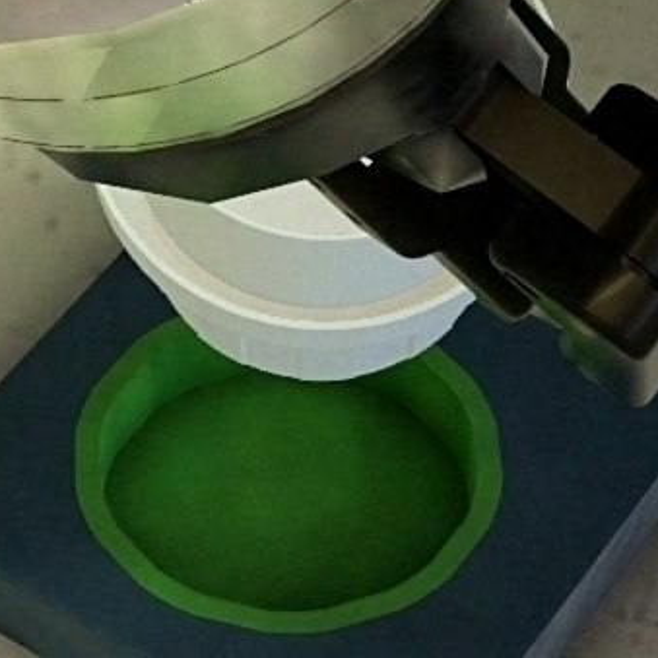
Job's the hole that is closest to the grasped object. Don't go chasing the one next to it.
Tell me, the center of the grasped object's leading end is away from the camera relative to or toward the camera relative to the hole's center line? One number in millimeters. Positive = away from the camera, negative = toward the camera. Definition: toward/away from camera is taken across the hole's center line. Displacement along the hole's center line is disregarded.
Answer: 31.8
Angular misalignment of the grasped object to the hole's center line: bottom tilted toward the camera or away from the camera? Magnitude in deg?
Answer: 21° away
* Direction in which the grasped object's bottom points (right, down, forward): [0.05, 0.34, 0.94]
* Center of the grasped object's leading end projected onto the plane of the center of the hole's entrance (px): (315, 308)
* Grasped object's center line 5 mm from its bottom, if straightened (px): (319, 194)
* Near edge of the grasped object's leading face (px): (313, 383)
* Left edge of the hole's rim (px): (97, 449)
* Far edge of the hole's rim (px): (291, 312)
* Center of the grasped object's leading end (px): (318, 215)
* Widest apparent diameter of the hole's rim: 376 px
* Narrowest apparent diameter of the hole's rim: 296 px
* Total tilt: 21°
